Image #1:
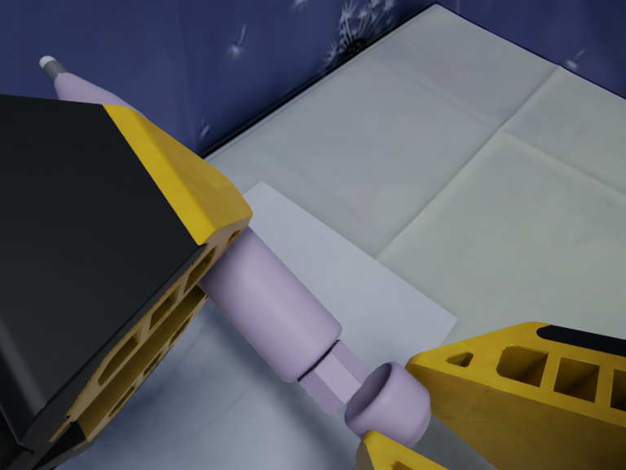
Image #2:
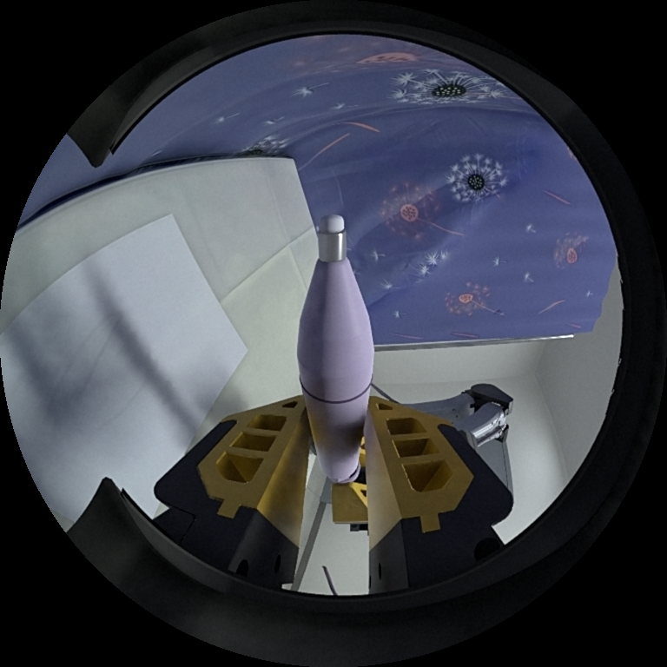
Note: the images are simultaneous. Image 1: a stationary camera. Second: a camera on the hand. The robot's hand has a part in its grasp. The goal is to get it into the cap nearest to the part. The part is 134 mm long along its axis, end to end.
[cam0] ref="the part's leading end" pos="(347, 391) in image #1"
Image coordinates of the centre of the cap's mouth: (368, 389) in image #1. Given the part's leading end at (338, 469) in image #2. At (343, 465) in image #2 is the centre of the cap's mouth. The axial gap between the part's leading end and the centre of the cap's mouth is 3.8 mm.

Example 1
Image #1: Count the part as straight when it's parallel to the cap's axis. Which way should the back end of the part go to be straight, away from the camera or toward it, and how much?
Toward the camera, 2 degrees.
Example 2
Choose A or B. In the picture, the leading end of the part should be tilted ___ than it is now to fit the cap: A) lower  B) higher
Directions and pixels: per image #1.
B
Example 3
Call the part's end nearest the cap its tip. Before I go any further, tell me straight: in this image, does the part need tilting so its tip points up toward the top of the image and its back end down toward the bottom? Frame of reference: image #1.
Yes
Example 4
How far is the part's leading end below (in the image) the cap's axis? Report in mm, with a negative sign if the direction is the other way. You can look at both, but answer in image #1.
4.1
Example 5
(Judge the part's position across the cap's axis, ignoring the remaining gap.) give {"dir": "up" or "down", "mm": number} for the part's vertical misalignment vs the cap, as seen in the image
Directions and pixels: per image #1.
{"dir": "down", "mm": 4.1}
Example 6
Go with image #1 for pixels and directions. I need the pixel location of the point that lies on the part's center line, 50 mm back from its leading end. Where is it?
(224, 257)
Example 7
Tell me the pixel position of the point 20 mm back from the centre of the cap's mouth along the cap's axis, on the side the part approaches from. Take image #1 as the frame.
(313, 338)
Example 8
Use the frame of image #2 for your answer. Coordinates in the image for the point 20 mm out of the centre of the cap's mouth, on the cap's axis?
(343, 457)
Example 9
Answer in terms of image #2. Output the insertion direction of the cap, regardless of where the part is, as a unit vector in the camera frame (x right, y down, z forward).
[0.03, 0.73, 0.68]
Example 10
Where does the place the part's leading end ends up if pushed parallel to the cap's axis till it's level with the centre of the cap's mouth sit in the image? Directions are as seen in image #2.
(338, 470)
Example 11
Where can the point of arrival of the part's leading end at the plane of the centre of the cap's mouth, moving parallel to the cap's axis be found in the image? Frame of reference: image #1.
(358, 401)
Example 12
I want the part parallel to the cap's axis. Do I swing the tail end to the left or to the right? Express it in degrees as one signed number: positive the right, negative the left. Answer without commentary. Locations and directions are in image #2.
0
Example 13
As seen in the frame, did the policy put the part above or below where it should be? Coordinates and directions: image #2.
Below
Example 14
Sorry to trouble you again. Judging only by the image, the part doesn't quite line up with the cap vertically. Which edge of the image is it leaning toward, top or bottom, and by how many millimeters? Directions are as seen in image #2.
Bottom, 3.2 mm
